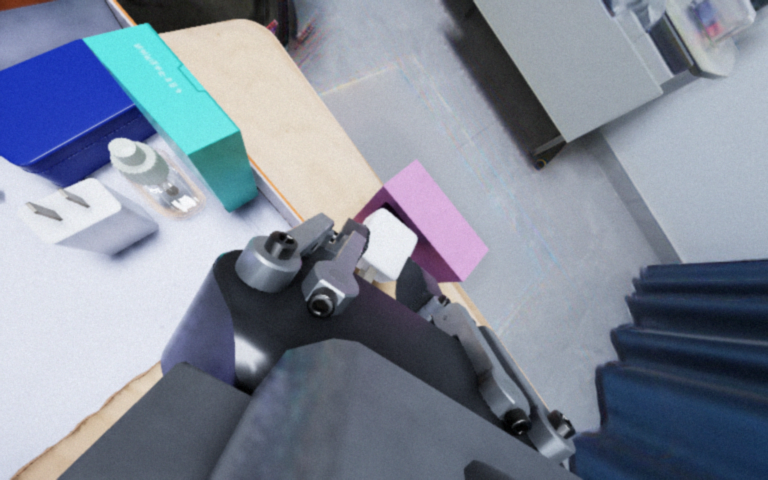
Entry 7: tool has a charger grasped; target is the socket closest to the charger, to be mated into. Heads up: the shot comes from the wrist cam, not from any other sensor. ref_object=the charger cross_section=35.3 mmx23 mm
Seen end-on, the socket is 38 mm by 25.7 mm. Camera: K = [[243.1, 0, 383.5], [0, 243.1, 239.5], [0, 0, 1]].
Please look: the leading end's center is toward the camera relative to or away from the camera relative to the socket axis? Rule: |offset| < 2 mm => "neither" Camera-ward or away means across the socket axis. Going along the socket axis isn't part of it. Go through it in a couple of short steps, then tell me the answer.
Leading end at (393, 225), socket at (396, 225)
Gap along the axis ≈ 7.0 mm
Pushed straight in, it lands at (400, 219)
Its miss has a component of 7.0 px toward the camera
Scale that way ≈ 0.65 px/mm
Offset = 7.0 / 0.65 = 10.8 mm
Answer: Toward

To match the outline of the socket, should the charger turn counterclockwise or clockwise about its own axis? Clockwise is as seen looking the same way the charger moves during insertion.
Counterclockwise

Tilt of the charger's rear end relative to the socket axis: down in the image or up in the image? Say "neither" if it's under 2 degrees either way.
Down

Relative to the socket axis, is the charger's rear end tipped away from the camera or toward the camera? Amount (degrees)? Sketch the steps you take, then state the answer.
Leading end at (393, 225)
30 mm back along its center line: (374, 259)
If it were straight, that would be at (363, 252)
The difference has a component of 1.5 px toward the camera
At about 0.49 px/mm, that's 1.5 / 0.49 = 3.1 mm
Its rear end leans asin(3.1 / 30) = 6° that way, so its leading end points away from the camera
Answer: 6 degrees toward

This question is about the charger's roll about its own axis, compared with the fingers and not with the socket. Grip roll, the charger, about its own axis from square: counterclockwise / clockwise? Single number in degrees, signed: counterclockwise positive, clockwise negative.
-7
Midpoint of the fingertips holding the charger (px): (382, 243)
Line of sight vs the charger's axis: 58 degrees
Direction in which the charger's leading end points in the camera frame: [0.43, -0.77, 0.47]
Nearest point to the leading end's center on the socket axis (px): (390, 231)
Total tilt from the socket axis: 17 degrees
